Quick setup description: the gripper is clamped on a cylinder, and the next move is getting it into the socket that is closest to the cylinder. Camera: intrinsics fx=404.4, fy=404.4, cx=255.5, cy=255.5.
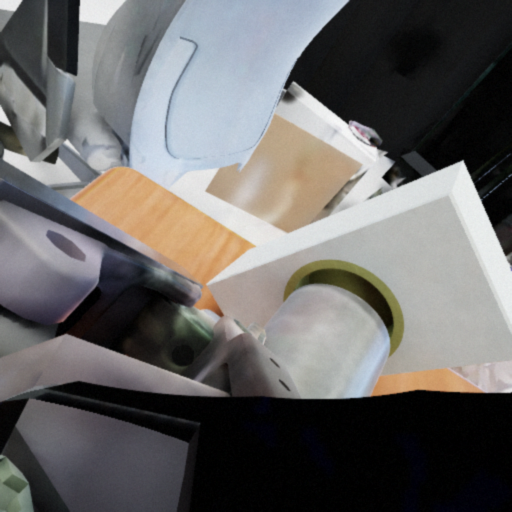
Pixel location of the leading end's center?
(333, 331)
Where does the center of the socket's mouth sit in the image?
(339, 315)
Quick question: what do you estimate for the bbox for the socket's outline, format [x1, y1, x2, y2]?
[291, 268, 393, 359]
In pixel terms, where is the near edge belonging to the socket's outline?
(362, 277)
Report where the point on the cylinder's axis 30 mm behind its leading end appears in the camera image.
(299, 385)
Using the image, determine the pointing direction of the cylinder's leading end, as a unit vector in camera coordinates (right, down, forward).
[0.52, -0.48, 0.71]
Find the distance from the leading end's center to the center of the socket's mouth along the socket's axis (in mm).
14.6 mm
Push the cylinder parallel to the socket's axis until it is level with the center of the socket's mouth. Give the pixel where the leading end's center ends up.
(345, 311)
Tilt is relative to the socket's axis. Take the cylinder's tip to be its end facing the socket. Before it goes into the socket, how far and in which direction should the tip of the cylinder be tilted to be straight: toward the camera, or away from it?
6° away from the camera
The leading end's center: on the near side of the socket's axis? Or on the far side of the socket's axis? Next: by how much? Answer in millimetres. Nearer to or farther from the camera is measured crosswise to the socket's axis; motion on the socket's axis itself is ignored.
near side, 3.3 mm
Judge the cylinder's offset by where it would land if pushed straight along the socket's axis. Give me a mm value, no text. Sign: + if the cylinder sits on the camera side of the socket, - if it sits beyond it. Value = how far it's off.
3.3
